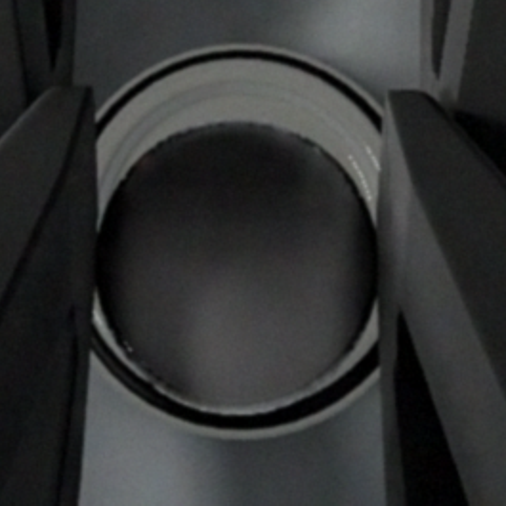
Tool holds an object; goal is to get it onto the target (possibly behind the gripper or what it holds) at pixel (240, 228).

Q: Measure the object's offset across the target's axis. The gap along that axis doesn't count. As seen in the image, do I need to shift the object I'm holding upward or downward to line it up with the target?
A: upward
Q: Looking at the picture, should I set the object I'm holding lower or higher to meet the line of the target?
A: higher
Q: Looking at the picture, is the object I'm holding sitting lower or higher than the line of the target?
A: lower
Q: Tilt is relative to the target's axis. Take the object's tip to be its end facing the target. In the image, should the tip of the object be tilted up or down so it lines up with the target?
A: up
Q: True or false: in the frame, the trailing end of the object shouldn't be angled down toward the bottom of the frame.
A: False
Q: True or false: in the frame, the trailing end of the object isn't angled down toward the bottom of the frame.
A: True
